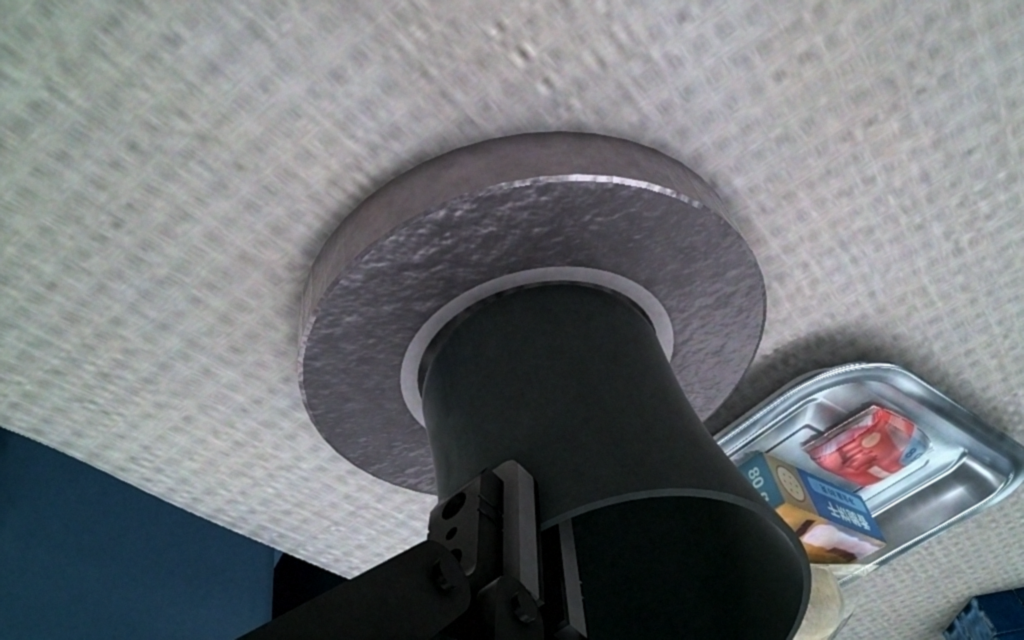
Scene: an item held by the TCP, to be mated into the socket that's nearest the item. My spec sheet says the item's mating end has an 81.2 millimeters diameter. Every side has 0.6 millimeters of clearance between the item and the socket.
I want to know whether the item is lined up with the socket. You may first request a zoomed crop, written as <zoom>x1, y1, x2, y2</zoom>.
<zoom>210, 110, 740, 640</zoom>
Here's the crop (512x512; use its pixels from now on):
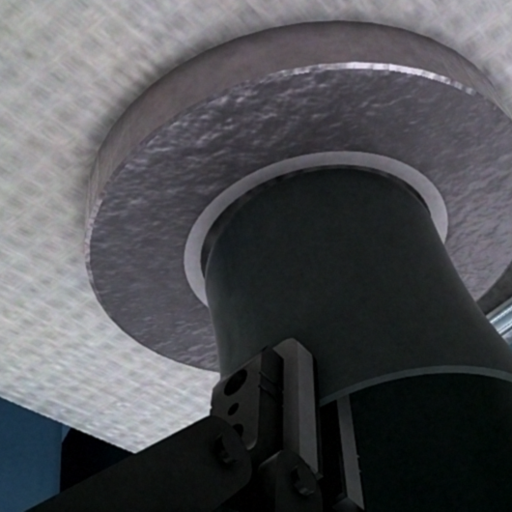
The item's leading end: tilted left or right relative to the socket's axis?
Left
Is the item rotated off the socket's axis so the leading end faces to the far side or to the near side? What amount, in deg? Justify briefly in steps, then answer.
If it were straight, the item would be seen about 52° from end-on
It's seen about 38° from end-on
Its rear end leans 52 - 38 = 14° to the near side, so its leading end points to the far side
Answer: 14° to the far side
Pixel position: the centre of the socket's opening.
[318, 251]
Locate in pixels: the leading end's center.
[323, 270]
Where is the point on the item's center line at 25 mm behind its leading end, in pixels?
[340, 316]
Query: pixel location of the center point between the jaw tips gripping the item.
[286, 403]
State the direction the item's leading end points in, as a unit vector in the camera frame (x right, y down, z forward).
[-0.19, -0.51, 0.84]
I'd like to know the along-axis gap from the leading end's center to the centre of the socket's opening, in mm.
9.4
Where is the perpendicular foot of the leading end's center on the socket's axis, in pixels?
[323, 272]
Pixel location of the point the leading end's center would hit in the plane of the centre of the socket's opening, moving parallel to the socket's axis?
[317, 249]
